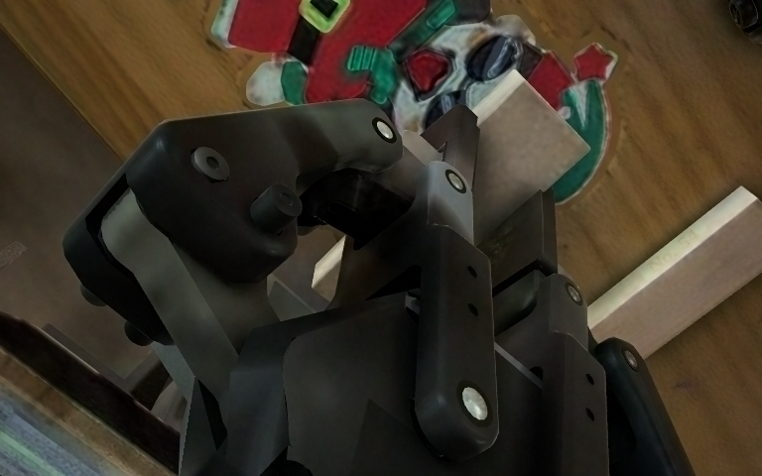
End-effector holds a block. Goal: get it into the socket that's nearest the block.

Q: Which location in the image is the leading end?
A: (346, 303)
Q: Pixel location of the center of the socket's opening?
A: (305, 323)
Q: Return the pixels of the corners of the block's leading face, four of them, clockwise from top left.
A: (314, 264), (378, 317), (378, 344), (310, 287)
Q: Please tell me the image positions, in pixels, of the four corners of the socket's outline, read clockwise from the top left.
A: (275, 280), (342, 337), (336, 368), (264, 306)
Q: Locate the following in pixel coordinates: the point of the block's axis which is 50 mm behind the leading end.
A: (477, 179)
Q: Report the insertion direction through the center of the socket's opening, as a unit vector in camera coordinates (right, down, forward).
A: [-0.70, 0.65, 0.30]
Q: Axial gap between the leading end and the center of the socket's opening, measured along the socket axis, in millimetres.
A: 15.5 mm
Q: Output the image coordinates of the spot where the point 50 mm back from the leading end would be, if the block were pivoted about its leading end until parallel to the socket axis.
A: (479, 181)
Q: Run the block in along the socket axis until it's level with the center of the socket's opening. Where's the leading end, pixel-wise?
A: (308, 337)
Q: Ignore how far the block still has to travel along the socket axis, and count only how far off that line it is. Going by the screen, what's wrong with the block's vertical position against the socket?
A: It's low
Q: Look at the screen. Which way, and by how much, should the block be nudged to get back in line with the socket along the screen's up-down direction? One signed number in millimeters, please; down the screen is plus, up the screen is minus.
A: -3.7 mm
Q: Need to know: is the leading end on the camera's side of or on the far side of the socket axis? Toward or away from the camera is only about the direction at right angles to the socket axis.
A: camera's side
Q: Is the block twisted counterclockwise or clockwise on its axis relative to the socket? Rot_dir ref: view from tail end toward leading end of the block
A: counterclockwise
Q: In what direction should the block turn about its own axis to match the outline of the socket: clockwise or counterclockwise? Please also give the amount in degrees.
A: clockwise, 3°
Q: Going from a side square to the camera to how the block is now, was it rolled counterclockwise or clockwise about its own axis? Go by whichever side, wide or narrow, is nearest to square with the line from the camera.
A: counterclockwise
